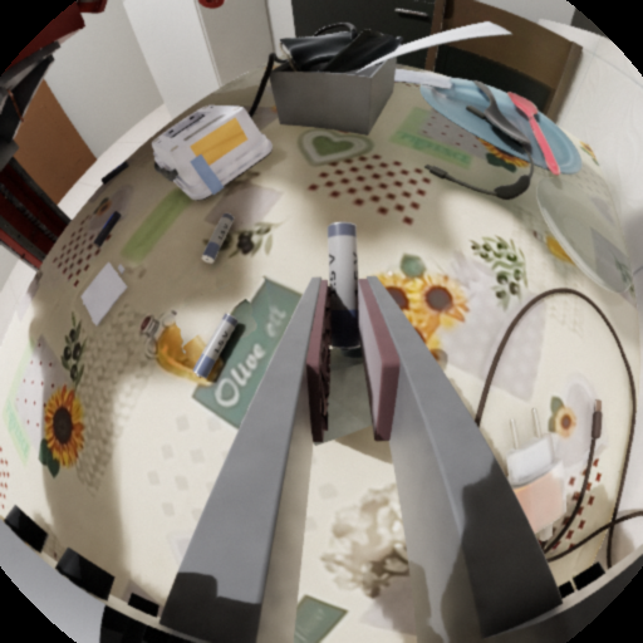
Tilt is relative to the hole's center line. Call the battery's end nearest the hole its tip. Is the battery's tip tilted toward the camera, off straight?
Yes.

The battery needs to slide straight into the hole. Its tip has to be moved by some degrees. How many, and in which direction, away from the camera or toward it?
7.9 degrees, away from the camera.

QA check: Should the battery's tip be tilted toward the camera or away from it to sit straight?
The tip should be tilted 7.9° away from the camera.

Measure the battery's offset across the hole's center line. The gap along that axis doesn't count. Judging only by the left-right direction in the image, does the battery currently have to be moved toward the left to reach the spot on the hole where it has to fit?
No

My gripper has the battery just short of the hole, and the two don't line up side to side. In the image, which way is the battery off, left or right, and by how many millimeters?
Left, 4 mm

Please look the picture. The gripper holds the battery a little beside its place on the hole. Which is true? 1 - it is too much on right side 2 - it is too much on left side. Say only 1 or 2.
2
